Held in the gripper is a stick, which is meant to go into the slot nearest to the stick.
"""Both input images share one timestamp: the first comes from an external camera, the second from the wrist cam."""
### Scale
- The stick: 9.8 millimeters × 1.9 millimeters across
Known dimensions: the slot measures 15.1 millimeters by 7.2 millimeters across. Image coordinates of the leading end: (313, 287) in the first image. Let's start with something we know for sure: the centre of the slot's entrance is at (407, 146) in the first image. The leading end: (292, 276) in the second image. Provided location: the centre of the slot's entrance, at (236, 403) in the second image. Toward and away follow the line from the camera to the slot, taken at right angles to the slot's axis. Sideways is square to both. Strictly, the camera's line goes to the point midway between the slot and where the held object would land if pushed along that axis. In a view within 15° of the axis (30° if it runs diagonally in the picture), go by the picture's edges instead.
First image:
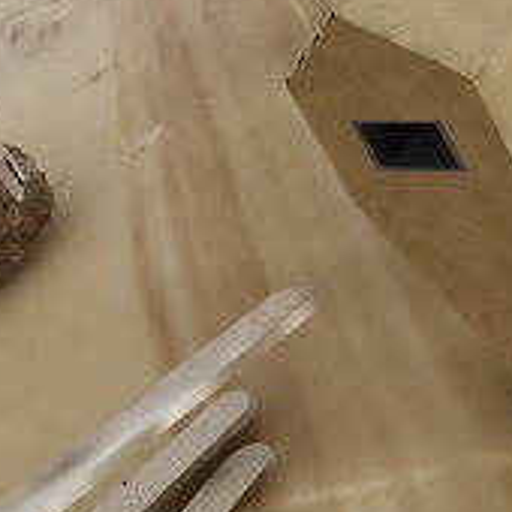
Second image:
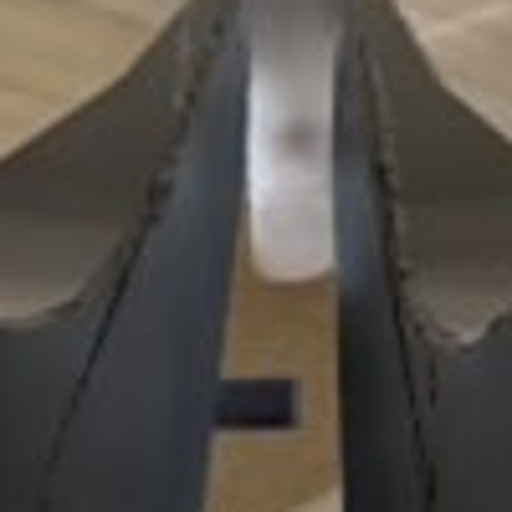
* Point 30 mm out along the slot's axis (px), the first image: (256, 302)
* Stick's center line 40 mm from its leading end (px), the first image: (54, 487)
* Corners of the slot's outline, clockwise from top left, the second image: (182, 381), (292, 379), (291, 426), (179, 427)
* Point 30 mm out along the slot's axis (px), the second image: (208, 290)
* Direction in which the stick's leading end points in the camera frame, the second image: [0.01, 0.63, 0.78]
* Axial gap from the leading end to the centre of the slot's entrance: 17.5 mm
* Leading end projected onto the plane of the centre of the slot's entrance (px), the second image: (302, 341)
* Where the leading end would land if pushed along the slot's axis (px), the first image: (394, 201)

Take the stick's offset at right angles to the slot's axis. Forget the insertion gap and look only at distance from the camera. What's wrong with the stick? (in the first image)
Too far from the camera.

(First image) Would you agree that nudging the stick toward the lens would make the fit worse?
No

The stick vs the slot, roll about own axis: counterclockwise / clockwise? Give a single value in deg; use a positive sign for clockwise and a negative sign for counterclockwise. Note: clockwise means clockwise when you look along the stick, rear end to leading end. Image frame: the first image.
-6

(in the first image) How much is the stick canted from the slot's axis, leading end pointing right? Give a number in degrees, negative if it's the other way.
8

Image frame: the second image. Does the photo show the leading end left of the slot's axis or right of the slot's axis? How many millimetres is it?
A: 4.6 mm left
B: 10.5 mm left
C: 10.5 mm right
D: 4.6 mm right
C

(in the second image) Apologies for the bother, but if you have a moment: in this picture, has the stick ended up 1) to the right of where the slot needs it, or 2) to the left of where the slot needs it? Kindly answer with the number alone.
1
